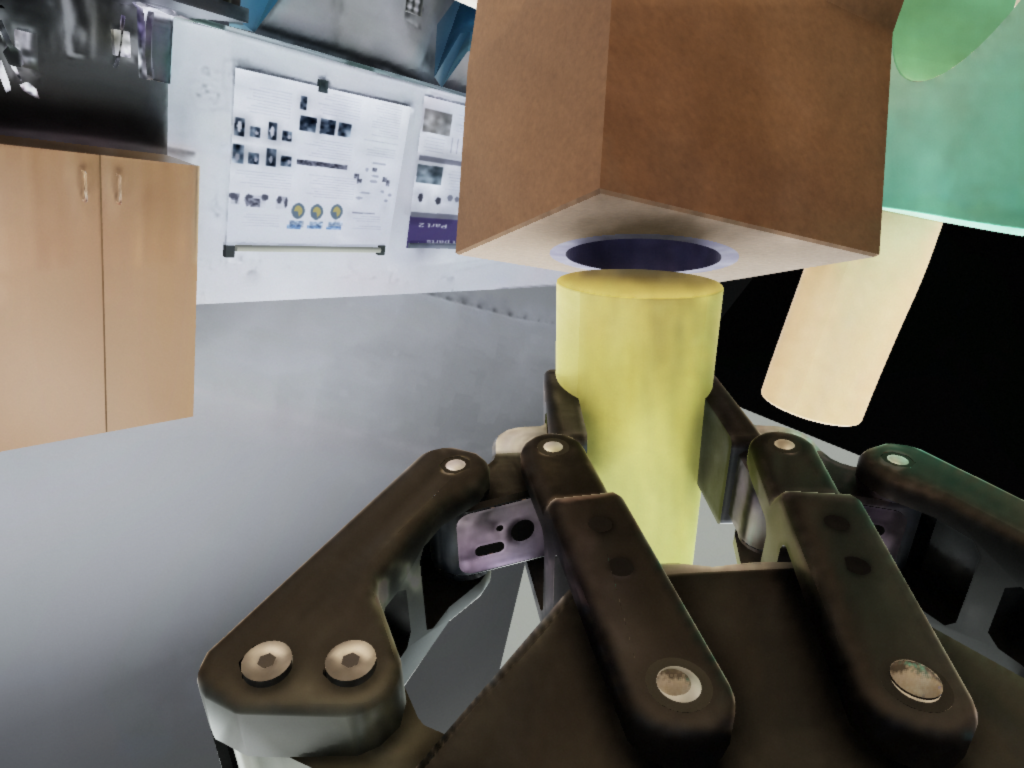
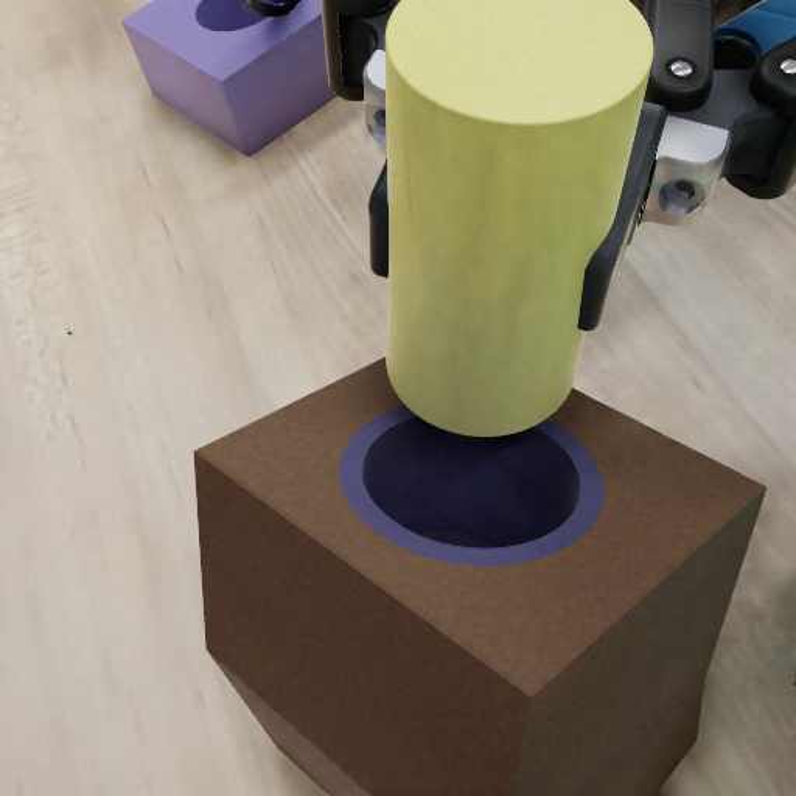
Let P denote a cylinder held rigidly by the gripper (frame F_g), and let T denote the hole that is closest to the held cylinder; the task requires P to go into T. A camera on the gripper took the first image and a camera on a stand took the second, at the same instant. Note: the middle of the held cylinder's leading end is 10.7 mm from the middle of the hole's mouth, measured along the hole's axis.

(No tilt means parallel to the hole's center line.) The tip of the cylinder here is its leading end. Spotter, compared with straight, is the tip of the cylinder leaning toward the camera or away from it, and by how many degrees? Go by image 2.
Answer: Away from the camera, 20°

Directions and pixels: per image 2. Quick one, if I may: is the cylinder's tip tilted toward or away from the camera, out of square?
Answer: Away
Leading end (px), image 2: (481,358)
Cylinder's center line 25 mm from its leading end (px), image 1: (630,383)
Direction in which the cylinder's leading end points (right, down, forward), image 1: [0.00, -0.94, -0.33]

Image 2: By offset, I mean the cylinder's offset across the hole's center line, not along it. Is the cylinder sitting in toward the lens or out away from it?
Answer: out

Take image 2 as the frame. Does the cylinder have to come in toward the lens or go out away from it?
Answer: in
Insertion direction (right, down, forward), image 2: [-0.06, 0.83, 0.56]
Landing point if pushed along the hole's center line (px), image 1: (640,235)
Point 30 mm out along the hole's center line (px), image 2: (488,335)
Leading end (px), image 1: (637,281)
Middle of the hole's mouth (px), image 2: (471,473)
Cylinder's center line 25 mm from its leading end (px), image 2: (490,272)
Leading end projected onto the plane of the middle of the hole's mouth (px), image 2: (475,403)
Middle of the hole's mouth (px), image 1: (641,257)

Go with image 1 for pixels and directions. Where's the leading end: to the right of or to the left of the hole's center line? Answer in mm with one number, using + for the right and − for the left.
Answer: -1

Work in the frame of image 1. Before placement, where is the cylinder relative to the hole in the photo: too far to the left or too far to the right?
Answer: It's too far to the left.
